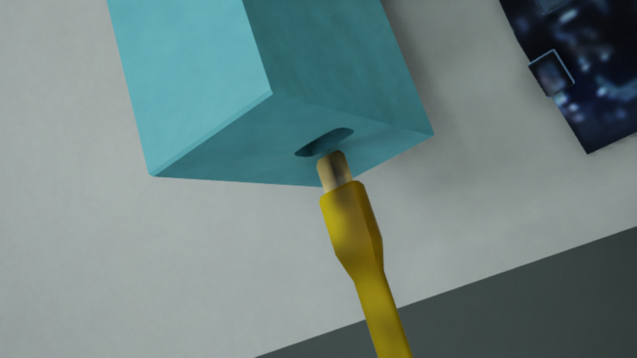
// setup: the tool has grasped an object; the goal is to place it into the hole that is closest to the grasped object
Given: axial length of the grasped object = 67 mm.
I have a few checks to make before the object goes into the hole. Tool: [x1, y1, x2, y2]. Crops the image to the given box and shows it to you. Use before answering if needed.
[220, 30, 500, 310]
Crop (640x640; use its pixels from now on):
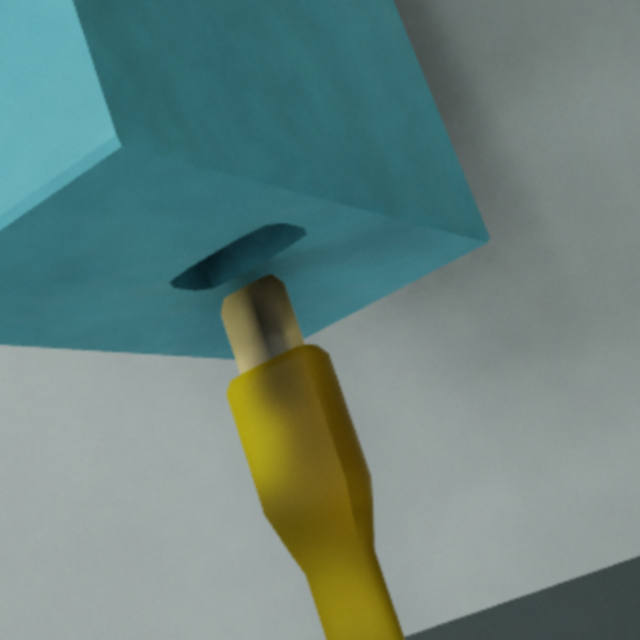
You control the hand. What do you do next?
Move the object 4.8 mm nearer to the camera. Then slide it straight in.
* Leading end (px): (248, 288)
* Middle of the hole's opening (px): (237, 258)
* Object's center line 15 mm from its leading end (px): (304, 455)
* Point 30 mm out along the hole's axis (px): (362, 619)
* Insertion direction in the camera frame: [-0.30, -0.91, 0.28]
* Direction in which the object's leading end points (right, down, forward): [-0.29, -0.91, 0.28]
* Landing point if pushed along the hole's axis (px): (244, 275)
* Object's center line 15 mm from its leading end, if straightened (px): (306, 455)
